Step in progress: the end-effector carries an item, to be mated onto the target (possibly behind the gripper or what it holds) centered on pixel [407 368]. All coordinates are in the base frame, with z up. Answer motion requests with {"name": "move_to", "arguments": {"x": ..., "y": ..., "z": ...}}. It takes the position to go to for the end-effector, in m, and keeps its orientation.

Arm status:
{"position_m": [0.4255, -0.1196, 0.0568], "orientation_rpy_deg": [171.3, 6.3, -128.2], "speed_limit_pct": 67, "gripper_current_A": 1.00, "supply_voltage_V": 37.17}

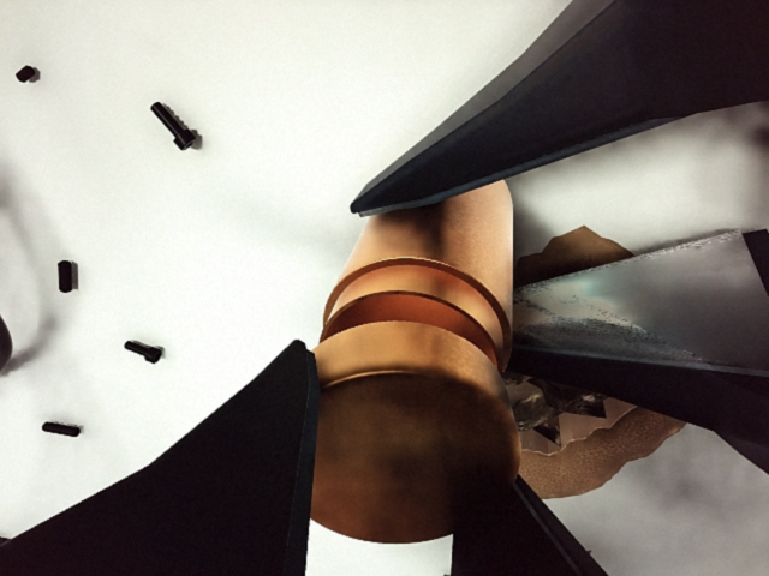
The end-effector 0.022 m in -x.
{"name": "move_to", "arguments": {"x": 0.4035, "y": -0.1196, "z": 0.0568}}
